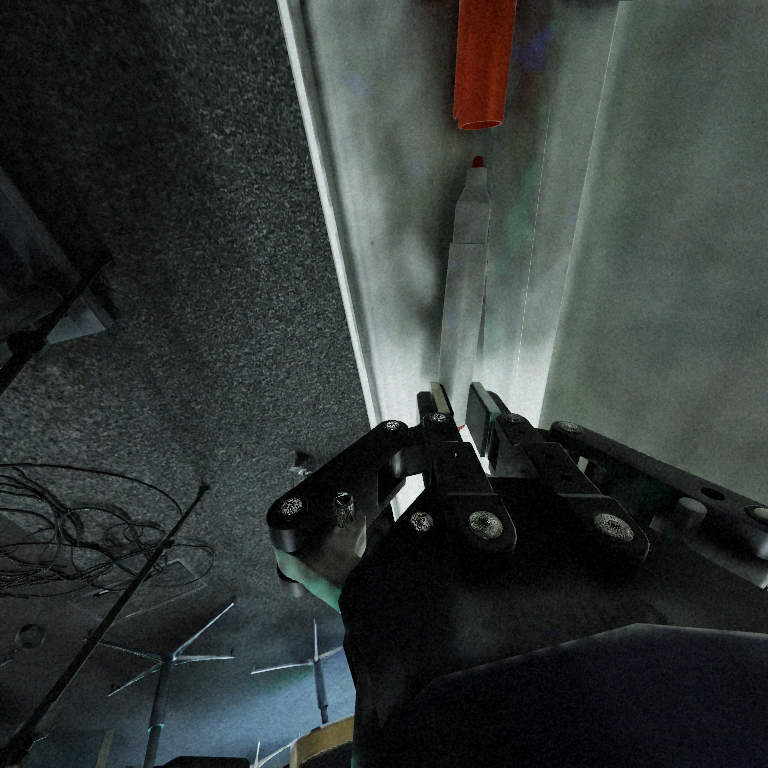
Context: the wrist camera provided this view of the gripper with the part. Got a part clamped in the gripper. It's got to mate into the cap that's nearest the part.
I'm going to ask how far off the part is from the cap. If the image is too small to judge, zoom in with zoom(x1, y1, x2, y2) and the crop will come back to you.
zoom(420, 100, 570, 250)
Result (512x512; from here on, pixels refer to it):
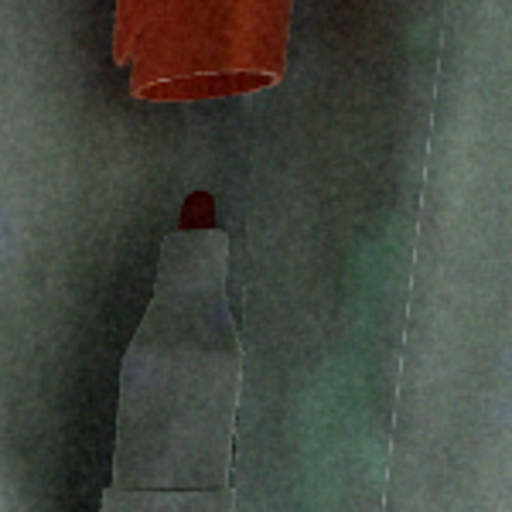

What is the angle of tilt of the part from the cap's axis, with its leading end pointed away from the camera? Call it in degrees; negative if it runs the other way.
6.0

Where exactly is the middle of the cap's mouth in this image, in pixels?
(205, 86)

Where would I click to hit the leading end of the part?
(199, 191)

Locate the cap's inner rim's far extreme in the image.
(204, 98)

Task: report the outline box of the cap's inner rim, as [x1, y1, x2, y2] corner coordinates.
[139, 72, 274, 99]

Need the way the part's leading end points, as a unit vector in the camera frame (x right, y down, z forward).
[-0.01, -0.90, -0.44]

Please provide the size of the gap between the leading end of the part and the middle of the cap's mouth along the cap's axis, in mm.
9

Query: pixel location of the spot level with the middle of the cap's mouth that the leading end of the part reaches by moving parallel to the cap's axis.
(210, 82)

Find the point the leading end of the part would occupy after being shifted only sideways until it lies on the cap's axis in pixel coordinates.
(195, 193)
